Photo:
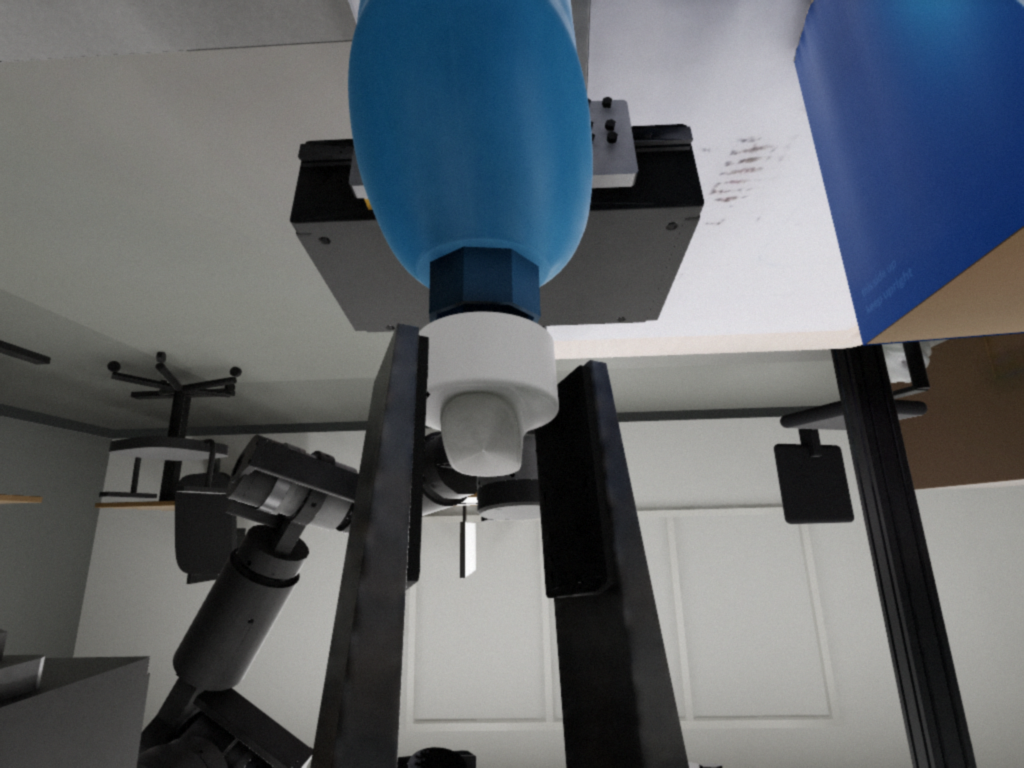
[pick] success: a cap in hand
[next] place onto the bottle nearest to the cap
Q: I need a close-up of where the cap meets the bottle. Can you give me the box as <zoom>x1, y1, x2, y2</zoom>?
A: <zoom>380, 230, 640, 490</zoom>
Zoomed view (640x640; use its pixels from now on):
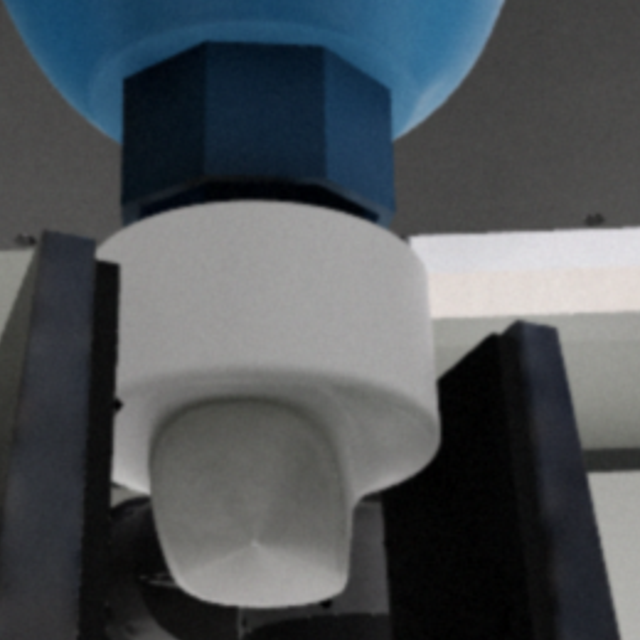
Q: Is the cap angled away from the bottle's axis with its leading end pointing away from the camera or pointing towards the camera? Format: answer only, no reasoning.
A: Away
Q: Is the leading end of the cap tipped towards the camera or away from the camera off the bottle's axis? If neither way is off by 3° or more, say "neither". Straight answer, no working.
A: Away
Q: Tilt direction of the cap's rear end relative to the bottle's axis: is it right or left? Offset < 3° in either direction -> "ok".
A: ok
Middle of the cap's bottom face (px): [258, 290]
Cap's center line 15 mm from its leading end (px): [256, 441]
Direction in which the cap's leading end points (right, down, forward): [-0.01, -0.92, 0.40]
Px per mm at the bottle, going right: 10.7
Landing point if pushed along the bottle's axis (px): [257, 230]
